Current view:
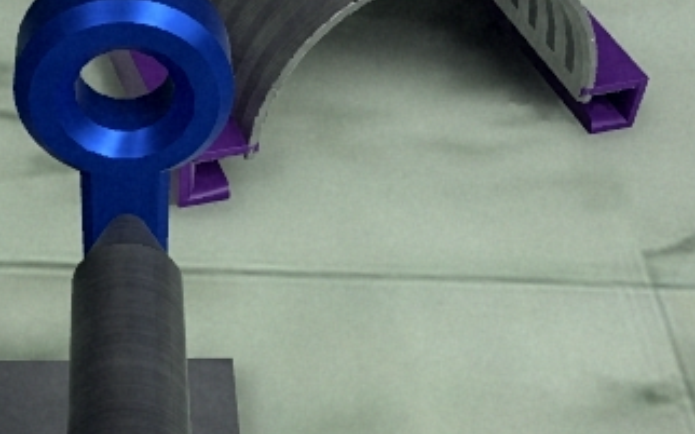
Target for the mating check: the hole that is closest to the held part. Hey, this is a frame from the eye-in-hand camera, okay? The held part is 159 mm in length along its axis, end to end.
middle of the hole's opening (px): [124, 103]
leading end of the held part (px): [126, 226]
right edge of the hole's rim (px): [190, 103]
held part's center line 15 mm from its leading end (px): [128, 322]
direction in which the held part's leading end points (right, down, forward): [-0.07, -0.73, 0.68]
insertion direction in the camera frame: [-0.08, -0.74, 0.67]
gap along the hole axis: 23.7 mm
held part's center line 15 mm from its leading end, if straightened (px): [129, 322]
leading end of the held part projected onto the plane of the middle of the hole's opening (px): [124, 99]
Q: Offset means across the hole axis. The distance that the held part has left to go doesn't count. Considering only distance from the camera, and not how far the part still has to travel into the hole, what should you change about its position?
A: Move it farther from the camera
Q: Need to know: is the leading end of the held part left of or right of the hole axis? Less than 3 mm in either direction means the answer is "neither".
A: neither
